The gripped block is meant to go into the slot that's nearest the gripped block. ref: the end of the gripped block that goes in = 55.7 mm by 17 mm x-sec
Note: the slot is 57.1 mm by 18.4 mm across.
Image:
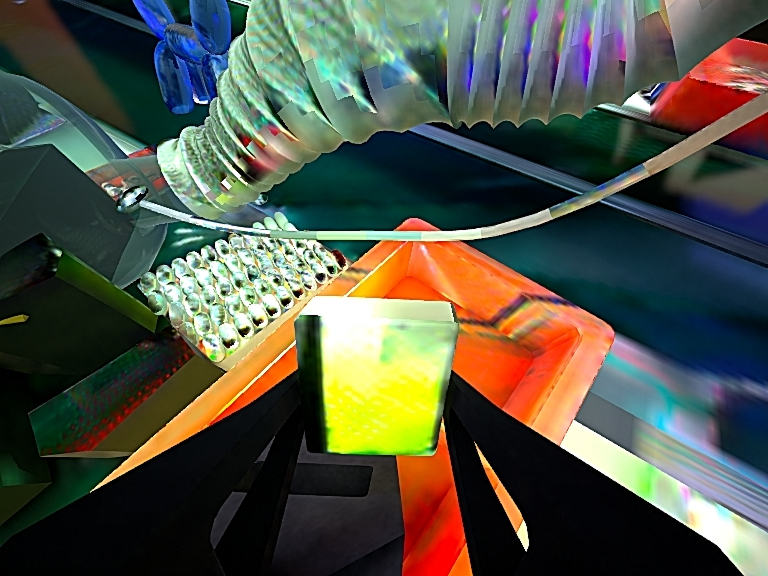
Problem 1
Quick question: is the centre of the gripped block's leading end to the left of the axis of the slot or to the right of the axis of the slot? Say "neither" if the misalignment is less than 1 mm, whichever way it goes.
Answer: Right
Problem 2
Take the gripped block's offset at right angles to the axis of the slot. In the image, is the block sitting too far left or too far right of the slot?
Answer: Right
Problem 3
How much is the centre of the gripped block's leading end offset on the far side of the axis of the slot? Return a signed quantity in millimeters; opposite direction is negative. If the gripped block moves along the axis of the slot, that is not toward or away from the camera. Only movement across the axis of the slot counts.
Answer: -3.3
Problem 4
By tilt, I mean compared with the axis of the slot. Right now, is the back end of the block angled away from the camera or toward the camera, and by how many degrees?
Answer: Toward the camera, 22 degrees
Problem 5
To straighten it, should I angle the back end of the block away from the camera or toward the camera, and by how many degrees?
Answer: Away from the camera, 22 degrees
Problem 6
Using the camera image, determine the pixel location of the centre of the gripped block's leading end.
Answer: [374, 437]
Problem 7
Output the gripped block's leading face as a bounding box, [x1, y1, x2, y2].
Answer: [308, 419, 434, 457]
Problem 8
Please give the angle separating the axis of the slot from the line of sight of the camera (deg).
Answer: 53
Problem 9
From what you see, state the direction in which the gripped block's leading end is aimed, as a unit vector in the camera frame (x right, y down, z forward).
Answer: [-0.06, 0.91, 0.40]
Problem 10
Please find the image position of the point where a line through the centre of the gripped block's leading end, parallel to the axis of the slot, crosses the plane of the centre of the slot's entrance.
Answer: [371, 482]
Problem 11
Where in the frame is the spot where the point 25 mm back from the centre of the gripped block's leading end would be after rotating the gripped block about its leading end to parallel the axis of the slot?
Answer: [378, 381]
